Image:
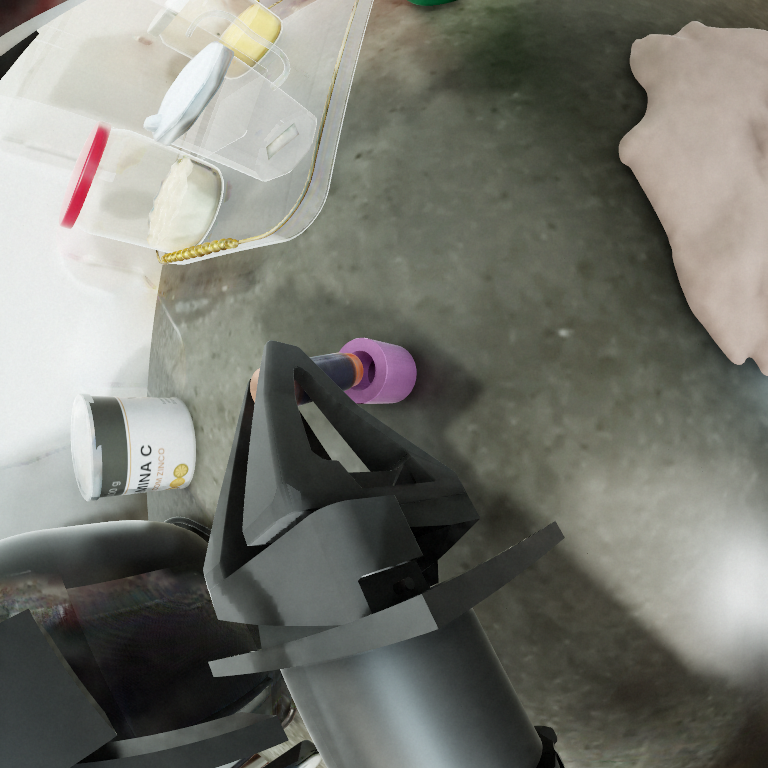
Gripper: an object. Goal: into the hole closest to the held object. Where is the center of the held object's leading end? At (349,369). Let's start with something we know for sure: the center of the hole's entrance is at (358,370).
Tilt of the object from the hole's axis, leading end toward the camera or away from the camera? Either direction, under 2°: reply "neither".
away
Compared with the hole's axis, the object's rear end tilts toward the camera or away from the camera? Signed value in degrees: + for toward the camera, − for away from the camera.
7
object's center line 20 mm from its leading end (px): (325,375)
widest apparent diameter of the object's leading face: 34 px
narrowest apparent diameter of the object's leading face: 29 px
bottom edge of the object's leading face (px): (348,386)
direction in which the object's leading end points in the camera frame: [0.44, -0.16, 0.88]
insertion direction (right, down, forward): [0.53, 0.03, 0.85]
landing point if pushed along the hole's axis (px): (358,370)
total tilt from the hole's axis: 12°
